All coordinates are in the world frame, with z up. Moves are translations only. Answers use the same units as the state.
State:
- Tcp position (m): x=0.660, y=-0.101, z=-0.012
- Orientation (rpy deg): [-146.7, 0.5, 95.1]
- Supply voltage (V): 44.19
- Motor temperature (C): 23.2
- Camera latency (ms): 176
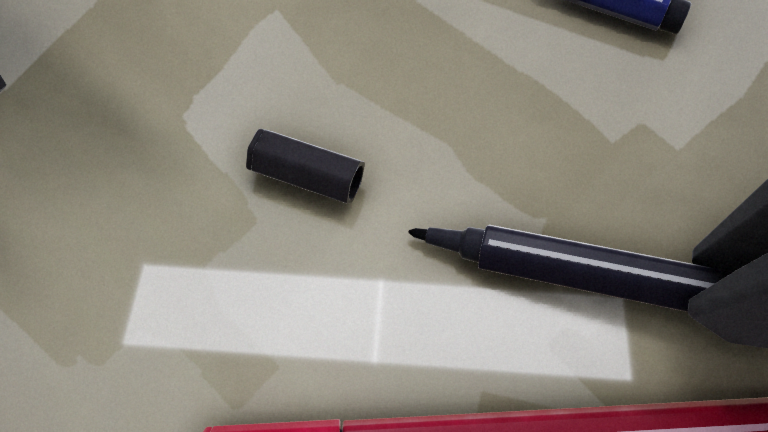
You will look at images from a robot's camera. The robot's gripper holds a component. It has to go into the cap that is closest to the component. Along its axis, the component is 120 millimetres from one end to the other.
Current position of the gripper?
x=0.660, y=-0.101, z=-0.012
